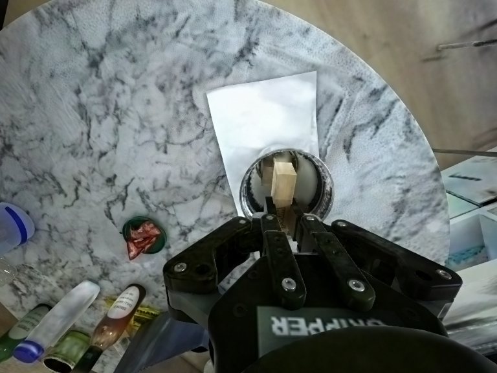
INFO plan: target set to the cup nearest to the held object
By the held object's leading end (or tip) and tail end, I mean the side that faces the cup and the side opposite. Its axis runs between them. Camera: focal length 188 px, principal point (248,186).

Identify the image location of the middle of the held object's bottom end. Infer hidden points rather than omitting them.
(278,198)
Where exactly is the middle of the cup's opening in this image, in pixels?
(286,197)
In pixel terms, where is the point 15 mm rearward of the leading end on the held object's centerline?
(279,207)
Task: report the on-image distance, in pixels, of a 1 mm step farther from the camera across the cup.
0.9
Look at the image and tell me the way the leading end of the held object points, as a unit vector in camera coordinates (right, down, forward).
[0.04, -0.47, 0.88]
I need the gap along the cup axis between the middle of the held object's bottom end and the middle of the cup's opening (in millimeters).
10.9
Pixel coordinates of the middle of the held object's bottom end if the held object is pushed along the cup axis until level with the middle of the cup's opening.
(277,194)
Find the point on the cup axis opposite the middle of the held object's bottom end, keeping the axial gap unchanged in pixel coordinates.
(287,202)
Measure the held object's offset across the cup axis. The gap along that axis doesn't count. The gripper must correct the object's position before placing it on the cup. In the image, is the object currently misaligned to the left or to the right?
To the left
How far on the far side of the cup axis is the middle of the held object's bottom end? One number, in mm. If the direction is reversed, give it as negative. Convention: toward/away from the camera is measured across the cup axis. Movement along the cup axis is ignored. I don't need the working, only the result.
-5.5
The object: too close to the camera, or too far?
Too close
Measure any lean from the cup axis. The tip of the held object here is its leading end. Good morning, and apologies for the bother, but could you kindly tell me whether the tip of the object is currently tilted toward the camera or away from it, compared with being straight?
Toward
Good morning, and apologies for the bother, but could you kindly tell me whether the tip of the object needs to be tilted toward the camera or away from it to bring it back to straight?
Away
